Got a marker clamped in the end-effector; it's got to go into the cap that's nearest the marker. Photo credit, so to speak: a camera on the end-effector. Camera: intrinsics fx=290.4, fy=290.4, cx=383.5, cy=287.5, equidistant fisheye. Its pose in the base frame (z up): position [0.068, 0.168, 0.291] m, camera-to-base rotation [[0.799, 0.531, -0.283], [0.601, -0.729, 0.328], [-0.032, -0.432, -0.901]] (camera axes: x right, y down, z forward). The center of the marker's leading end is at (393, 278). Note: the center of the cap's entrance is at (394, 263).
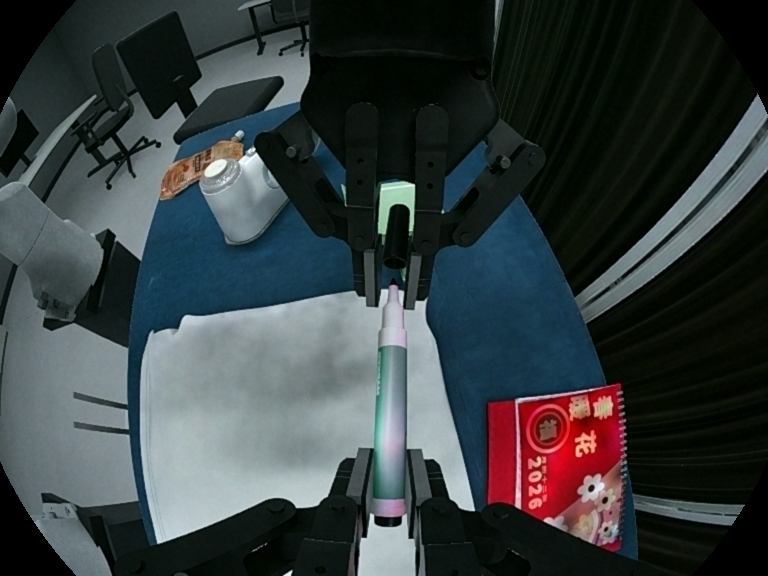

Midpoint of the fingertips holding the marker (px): (389, 474)
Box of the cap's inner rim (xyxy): [384, 258, 404, 269]
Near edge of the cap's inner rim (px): (395, 258)
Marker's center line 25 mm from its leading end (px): (392, 317)
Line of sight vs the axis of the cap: 58.6°
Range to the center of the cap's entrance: 17.4 cm
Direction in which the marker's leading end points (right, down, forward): [0.03, -0.84, 0.55]
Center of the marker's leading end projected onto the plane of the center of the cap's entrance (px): (395, 263)
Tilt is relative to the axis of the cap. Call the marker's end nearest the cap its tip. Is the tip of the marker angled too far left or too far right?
Too far left
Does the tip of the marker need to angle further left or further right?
Further right
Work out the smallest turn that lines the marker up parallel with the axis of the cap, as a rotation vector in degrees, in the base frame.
[6, 3, -4]
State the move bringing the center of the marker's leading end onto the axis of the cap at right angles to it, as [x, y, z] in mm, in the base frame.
[-0.3, -0.2, -0.3]
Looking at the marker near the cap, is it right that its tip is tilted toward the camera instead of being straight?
No
